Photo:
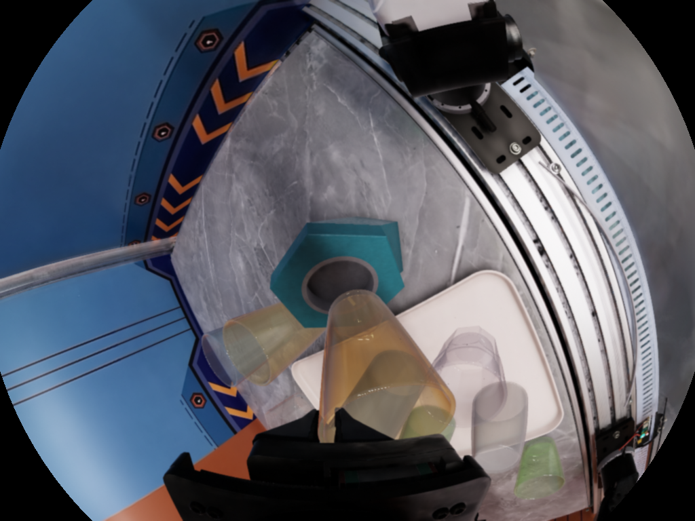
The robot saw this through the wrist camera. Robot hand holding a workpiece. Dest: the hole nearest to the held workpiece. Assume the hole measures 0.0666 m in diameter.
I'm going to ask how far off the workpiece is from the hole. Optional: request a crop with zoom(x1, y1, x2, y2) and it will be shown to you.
zoom(160, 171, 510, 521)
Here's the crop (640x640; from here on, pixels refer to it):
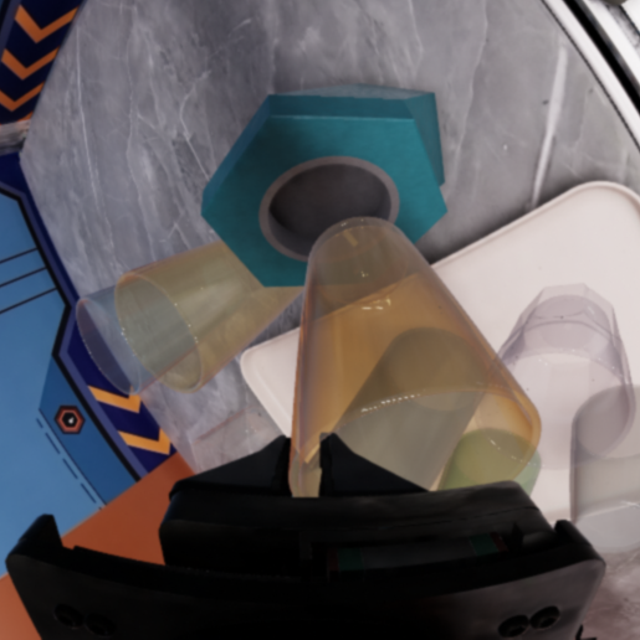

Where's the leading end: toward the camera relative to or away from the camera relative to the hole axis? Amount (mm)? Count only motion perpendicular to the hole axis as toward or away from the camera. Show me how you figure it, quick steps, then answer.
Leading end at (360, 263), hole at (330, 214)
Gap along the axis ≈ 10.8 mm
Pushed straight in, it lands at (357, 249)
Its miss has a component of 40.2 px away from the camera
Scale that way ≈ 1.26 px/mm
Offset = 40.2 / 1.26 = 31.9 mm
Answer: 31.9 mm away

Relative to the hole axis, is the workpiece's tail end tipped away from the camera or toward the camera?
toward

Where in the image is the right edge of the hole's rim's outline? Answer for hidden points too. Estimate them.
(390, 199)

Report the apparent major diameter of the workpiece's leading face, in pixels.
105

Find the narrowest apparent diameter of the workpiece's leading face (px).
89

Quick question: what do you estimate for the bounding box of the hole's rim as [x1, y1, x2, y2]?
[267, 163, 391, 257]

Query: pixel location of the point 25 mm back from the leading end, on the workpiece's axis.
(367, 287)

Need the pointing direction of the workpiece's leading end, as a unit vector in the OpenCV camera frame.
[-0.11, -0.30, 0.95]

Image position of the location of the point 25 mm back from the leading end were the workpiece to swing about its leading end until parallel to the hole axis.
(369, 297)
